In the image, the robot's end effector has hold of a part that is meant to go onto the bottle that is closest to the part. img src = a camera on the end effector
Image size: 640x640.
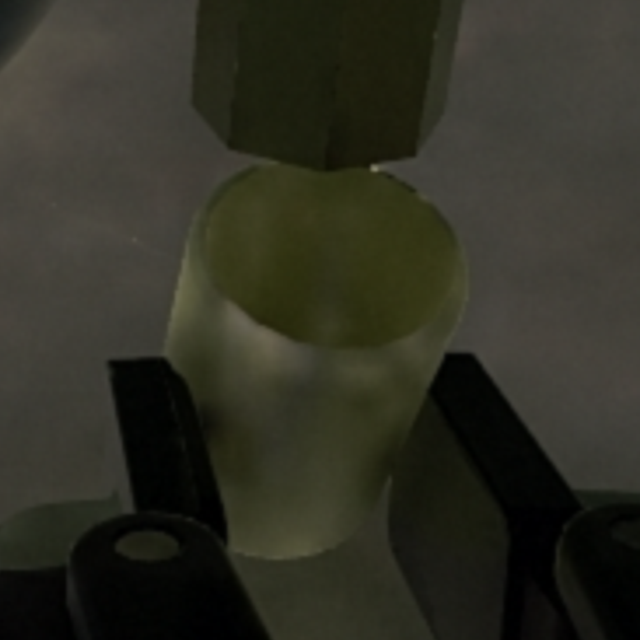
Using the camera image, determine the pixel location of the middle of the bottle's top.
(316, 109)

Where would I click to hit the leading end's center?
(330, 249)

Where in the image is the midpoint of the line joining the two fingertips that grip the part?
(280, 445)

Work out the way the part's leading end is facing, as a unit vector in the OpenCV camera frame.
[0.03, -0.59, -0.81]

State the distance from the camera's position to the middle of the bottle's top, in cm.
14.7 cm

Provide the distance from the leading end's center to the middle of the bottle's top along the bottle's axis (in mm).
13.6

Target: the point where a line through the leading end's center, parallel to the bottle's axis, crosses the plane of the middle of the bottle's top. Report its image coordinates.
(349, 111)

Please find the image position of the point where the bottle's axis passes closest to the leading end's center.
(299, 247)

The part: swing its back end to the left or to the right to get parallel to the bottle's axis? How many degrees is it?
5° right

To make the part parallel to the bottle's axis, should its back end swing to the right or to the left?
right

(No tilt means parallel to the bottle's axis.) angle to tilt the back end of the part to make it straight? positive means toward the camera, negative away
+16°

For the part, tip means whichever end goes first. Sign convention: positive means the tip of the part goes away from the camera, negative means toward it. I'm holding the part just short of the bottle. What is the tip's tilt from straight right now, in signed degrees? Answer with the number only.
-16
